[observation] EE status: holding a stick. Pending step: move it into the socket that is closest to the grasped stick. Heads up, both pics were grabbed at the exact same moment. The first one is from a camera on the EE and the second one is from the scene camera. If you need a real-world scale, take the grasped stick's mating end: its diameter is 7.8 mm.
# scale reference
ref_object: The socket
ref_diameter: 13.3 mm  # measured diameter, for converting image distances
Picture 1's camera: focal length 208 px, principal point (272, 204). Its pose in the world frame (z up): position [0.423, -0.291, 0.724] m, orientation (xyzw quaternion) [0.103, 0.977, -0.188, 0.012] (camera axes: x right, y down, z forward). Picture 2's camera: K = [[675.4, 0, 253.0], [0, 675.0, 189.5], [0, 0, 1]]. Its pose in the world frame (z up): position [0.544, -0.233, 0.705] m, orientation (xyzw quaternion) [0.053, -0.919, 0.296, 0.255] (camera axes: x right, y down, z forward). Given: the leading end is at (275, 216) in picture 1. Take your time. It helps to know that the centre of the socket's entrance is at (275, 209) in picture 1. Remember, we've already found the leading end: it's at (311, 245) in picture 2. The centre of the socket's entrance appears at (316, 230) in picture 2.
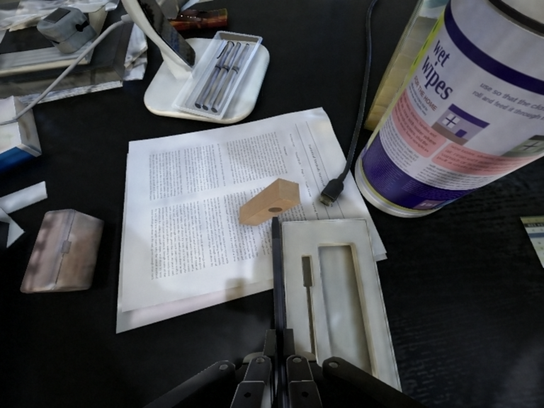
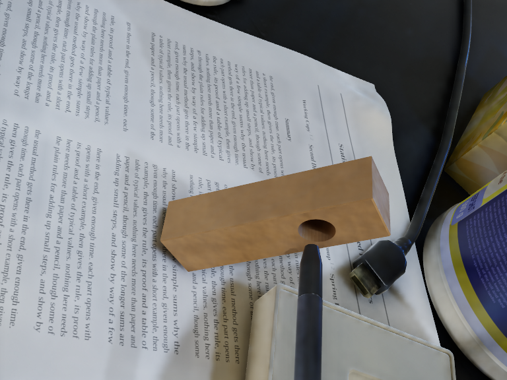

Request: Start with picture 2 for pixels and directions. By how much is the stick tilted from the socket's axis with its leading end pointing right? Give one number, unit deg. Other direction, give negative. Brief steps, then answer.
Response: Leading end at (311, 245)
30 mm back along its center line: (309, 322)
If it were straight, that would be at (308, 322)
The difference has a component of 1.0 px right
At about 3.14 px/mm, that's 1.0 / 3.14 = 0.3 mm
Its rear end leans asin(0.3 / 30) = 1° that way, so its leading end points left
=> -1
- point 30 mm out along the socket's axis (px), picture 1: (276, 242)
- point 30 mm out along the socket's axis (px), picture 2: (313, 305)
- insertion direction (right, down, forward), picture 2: [0.09, -0.77, 0.64]
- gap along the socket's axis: 5.5 mm
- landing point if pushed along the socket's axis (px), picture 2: (312, 232)
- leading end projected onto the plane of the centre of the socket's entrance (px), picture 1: (274, 210)
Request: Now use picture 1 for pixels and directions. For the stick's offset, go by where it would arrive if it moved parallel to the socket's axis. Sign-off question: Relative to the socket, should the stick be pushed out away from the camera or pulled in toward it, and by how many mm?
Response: In toward the camera, 2.0 mm
